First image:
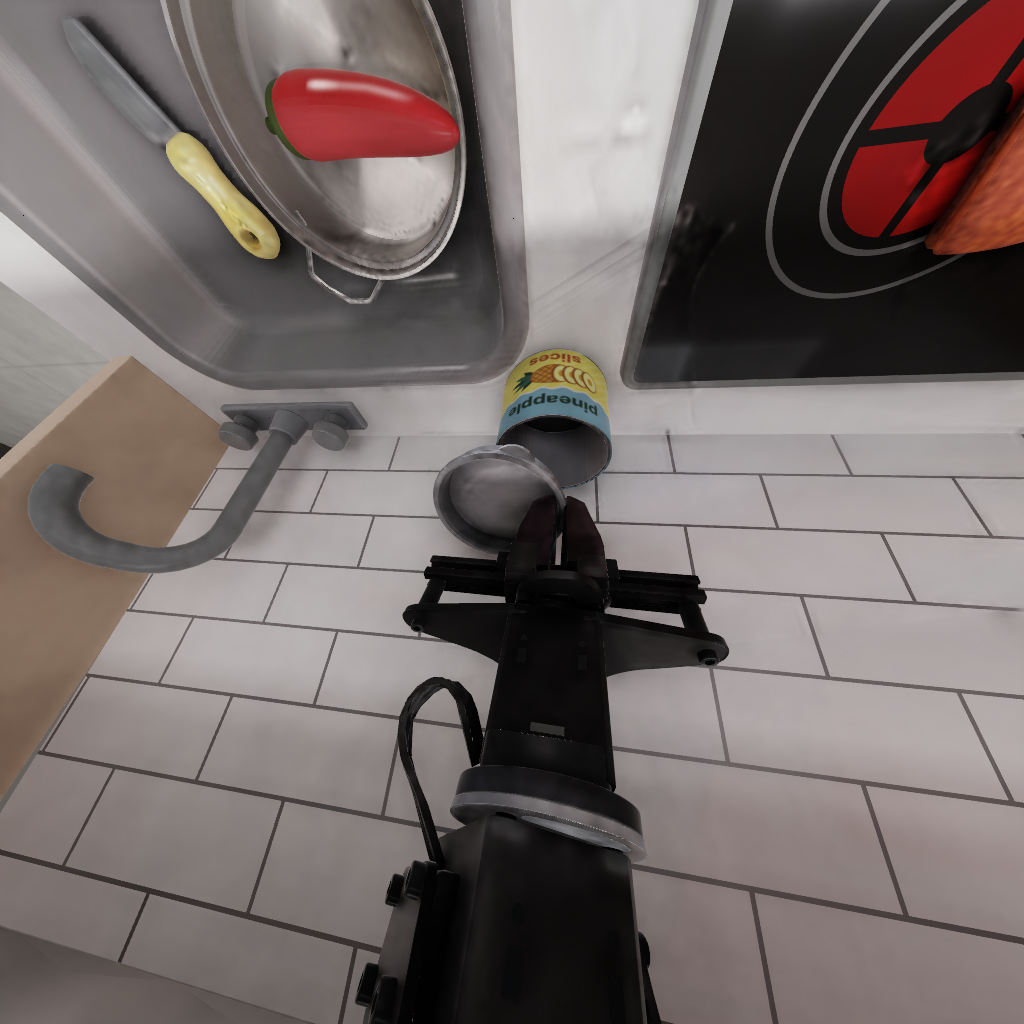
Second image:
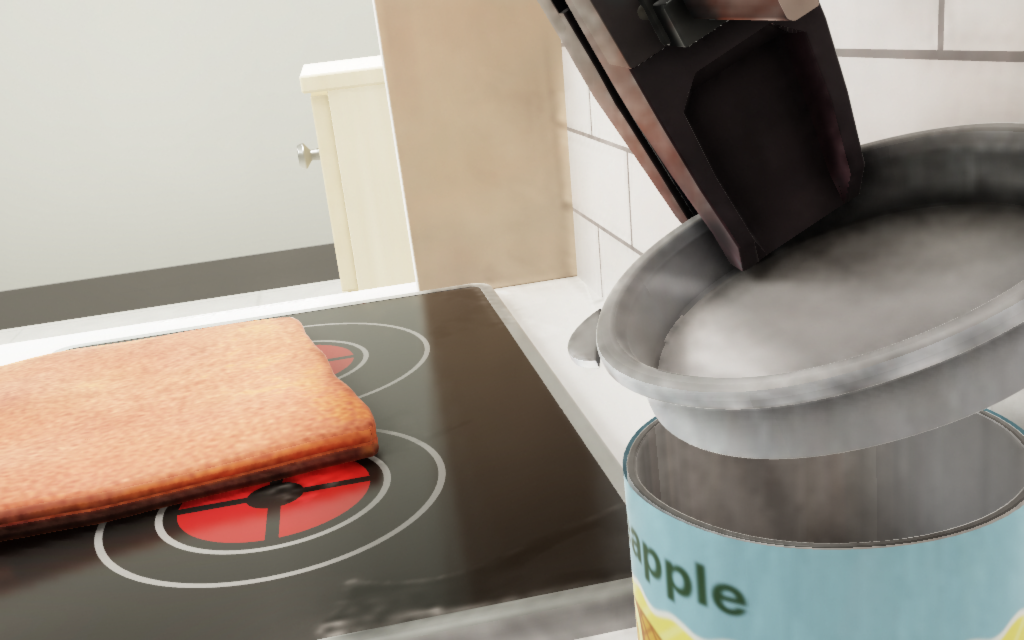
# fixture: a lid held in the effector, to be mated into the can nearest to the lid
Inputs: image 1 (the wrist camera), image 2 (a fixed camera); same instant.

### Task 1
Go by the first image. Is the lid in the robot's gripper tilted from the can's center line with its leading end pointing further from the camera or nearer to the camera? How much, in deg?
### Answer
further, 18.9°
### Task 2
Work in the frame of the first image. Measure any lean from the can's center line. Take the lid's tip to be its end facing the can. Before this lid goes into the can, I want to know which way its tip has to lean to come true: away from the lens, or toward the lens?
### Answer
Toward the lens
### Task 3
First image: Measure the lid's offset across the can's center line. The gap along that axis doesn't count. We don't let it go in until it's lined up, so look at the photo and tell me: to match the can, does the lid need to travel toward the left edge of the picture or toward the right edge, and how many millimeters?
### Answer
Toward the right edge, 24 mm
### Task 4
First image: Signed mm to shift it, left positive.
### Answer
-24 mm
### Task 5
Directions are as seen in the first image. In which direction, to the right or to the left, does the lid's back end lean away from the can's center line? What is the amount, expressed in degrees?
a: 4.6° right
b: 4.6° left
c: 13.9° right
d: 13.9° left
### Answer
b
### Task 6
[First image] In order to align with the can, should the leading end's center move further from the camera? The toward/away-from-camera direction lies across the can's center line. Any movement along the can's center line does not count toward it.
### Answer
yes
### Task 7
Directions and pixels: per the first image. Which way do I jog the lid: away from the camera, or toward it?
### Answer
away
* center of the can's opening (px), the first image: x=551, y=457
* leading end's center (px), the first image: x=502, y=496
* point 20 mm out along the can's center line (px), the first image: x=549, y=488
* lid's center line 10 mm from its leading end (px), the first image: x=498, y=509
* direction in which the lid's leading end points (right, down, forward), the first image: [0.17, -0.66, 0.73]
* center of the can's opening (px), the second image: x=822, y=450
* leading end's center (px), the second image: x=860, y=320
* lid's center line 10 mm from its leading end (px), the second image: x=837, y=255
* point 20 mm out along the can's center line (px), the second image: x=818, y=333
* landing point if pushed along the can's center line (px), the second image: x=864, y=521
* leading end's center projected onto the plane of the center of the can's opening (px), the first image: x=508, y=451
